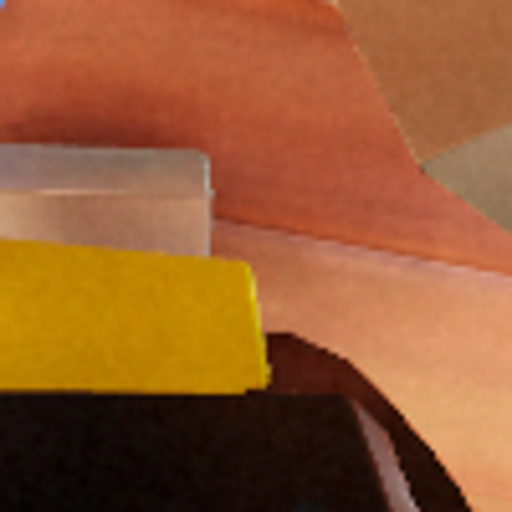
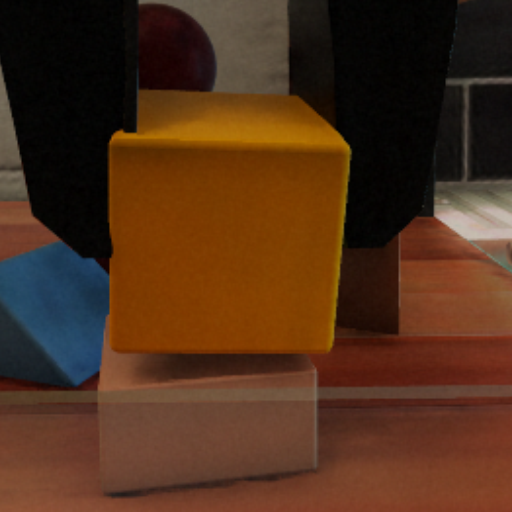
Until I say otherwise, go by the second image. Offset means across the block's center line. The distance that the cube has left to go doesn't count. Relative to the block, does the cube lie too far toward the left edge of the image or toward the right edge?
It lies too far toward the right edge.
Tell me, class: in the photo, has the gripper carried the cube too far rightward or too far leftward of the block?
It has carried it too far rightward.
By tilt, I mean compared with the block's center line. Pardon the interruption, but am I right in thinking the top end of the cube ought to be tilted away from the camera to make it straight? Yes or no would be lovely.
Yes
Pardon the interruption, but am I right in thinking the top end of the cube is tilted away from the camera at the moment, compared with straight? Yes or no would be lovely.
No
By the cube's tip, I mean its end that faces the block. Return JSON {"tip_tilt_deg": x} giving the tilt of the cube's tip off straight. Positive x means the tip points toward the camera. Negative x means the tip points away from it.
{"tip_tilt_deg": -11}
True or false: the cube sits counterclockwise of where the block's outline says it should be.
False.
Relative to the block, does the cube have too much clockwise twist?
Yes.
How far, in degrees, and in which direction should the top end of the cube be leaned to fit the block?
3° to the left
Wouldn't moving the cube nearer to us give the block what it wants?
No
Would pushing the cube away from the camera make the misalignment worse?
No
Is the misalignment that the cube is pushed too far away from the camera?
No
